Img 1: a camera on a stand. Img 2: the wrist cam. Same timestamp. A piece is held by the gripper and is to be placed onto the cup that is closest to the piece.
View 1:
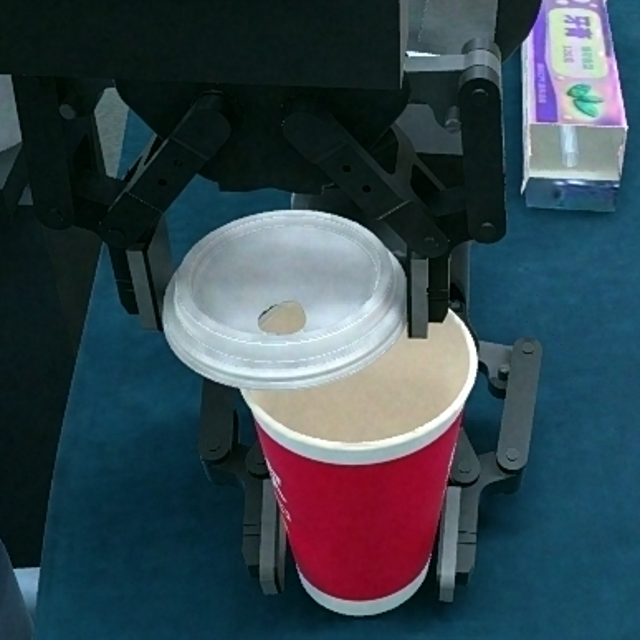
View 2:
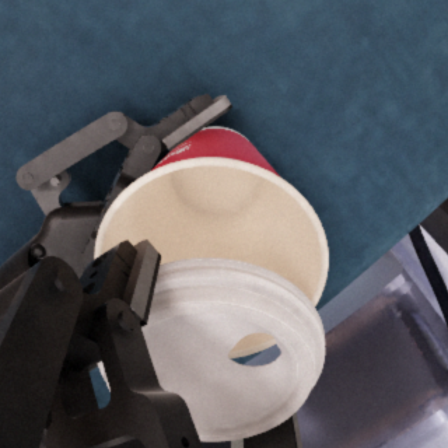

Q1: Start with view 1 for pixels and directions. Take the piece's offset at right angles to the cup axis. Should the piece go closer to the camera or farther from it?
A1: Closer
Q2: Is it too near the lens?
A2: No
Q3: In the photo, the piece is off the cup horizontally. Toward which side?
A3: The left side
